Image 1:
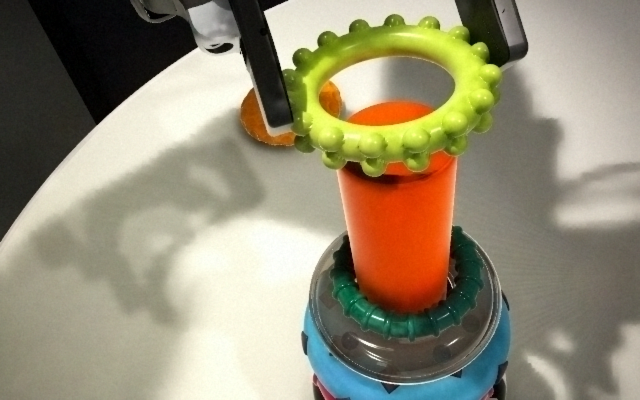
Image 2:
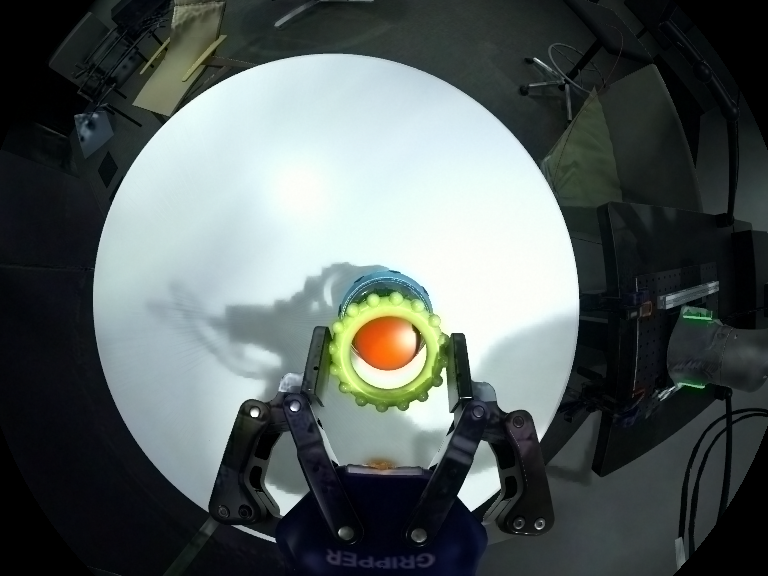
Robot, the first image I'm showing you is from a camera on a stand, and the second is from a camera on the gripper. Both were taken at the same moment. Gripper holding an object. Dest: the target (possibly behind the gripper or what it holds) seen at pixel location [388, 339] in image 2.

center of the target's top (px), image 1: (394, 136)
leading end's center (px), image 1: (386, 107)
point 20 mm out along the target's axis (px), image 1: (391, 85)
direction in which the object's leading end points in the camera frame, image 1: [0.15, 0.69, 0.71]
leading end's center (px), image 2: (388, 350)
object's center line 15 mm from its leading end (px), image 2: (388, 358)
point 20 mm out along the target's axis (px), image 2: (388, 346)
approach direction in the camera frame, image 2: [0.00, 0.00, 1.00]
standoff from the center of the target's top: 8.4 mm
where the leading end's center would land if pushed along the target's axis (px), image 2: (388, 347)
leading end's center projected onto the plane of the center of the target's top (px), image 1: (388, 127)
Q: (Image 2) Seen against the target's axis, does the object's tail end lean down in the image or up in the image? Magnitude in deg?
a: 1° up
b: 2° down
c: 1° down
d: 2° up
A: b
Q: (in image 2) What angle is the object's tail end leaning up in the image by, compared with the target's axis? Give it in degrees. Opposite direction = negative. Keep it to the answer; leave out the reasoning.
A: -2
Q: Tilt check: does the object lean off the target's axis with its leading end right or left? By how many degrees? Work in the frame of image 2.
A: 0°
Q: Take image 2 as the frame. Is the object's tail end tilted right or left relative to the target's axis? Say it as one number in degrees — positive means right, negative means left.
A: 0
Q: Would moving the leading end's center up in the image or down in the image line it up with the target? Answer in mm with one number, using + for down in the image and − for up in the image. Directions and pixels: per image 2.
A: -4.8
